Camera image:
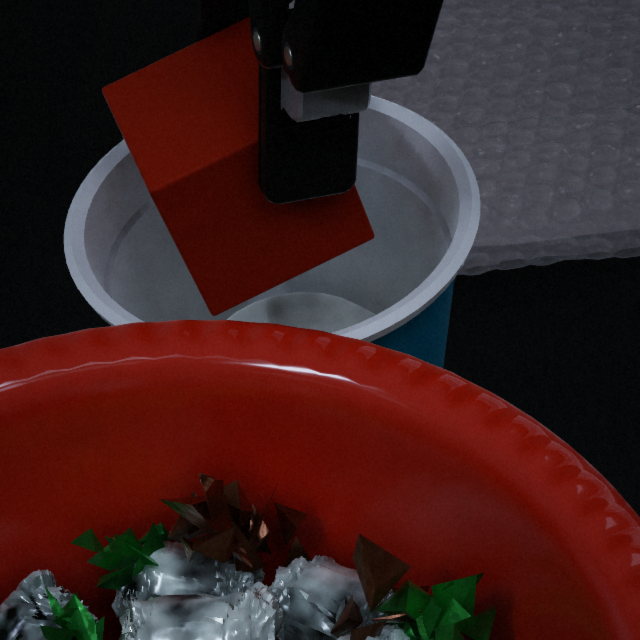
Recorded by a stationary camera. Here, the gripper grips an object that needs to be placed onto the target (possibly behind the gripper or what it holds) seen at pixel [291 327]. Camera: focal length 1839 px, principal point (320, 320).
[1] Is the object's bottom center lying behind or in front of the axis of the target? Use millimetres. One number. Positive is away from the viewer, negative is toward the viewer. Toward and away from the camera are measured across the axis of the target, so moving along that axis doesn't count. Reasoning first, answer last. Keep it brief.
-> Bottom at (266, 225), target at (291, 327)
Gap along the axis ≈ 31.4 mm
Pushed straight on, it lands at (279, 316)
Its miss has a component of 13.3 px away from the viewer
Scale that way ≈ 2.65 px/mm
Offset = 13.3 / 2.65 = 5.0 mm
Answer: 5.0

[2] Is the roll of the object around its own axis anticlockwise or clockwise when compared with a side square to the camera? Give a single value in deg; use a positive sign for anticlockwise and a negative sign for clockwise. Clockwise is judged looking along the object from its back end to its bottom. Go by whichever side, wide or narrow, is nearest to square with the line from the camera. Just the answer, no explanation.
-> 3

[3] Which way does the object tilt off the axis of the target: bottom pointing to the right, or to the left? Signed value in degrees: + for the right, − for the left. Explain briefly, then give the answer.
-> Bottom at (266, 225)
30 mm back along its center line: (227, 139)
If it were straight, that would be at (252, 130)
The difference has a component of 26.2 px to the left
At about 4.21 px/mm, that's 26.2 / 4.21 = 6.2 mm
Its back end leans asin(6.2 / 30) = 12° that way, so its bottom points to the right
Answer: 12

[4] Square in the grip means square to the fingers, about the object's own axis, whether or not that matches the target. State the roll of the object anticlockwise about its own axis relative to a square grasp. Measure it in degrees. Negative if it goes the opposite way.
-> -1

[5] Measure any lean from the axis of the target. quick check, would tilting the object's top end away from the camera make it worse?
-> no

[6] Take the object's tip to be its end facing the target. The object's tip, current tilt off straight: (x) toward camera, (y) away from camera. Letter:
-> y

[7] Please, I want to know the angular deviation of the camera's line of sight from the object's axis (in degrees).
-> 48

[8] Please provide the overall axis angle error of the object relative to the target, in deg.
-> 12
